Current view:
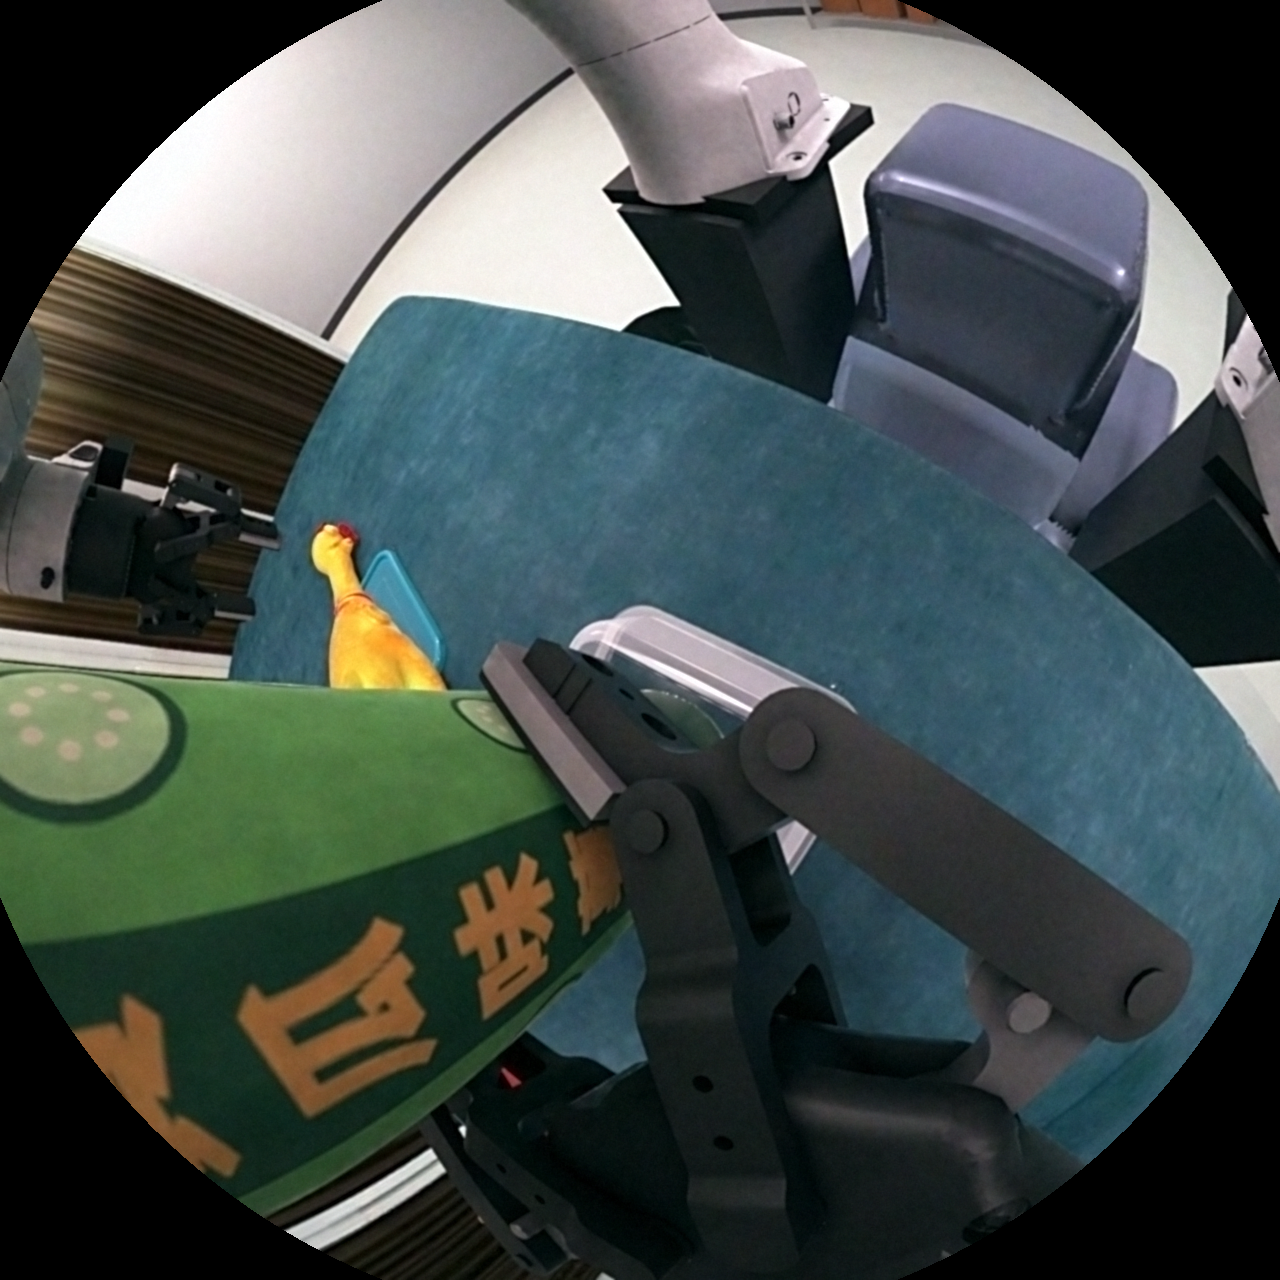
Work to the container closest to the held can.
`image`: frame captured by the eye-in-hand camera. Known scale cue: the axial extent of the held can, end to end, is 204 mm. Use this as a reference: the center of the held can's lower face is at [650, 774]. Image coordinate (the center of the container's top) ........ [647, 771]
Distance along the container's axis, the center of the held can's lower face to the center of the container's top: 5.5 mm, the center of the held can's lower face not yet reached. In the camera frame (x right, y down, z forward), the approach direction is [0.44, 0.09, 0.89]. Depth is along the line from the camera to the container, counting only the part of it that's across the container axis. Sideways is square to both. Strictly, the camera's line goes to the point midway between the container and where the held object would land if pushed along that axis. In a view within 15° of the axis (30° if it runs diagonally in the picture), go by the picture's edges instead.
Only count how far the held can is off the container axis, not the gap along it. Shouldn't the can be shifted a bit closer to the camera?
No

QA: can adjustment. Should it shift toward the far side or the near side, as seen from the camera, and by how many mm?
Far side, 4 mm

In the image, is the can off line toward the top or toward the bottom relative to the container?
Toward the bottom

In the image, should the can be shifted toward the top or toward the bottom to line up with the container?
Toward the top

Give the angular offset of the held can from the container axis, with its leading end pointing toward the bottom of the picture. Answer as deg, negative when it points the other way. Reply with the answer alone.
-2

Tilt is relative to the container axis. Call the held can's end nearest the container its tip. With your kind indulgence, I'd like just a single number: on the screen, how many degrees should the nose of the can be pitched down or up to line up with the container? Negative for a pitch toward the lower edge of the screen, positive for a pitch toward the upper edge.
-2°

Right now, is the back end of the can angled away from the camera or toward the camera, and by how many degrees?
Toward the camera, 5 degrees

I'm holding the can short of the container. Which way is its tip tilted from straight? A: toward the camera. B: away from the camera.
B
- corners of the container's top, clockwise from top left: [580, 619], [826, 745], [718, 925], [514, 783]
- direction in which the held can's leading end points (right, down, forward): [0.37, 0.10, 0.93]
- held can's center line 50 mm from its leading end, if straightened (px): [577, 801]
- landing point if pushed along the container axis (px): [656, 772]
